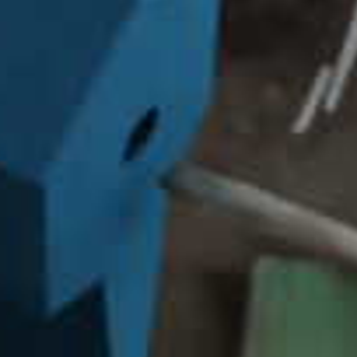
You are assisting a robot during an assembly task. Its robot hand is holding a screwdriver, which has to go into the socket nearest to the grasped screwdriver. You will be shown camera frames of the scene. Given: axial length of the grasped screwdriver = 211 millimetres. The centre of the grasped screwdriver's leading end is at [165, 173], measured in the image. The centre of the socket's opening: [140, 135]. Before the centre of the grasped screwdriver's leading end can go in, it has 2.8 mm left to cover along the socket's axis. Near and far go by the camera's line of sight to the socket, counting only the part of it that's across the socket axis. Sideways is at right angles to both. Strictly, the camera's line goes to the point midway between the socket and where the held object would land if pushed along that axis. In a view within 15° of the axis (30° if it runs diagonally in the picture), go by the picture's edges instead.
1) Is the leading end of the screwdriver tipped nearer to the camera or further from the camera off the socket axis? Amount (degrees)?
6 degrees further
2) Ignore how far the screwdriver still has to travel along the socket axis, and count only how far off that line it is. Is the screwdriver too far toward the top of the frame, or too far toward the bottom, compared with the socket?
Too far toward the bottom
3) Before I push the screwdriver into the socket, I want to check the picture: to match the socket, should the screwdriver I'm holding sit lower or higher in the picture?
higher
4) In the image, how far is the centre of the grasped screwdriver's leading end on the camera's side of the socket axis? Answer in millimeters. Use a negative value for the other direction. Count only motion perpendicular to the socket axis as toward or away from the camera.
-5.4
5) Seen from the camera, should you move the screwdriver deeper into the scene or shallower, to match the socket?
Shallower
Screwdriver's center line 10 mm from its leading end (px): [239, 202]
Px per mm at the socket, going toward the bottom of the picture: 9.3
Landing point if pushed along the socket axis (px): [144, 165]
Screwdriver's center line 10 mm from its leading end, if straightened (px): [241, 203]
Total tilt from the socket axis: 6 degrees
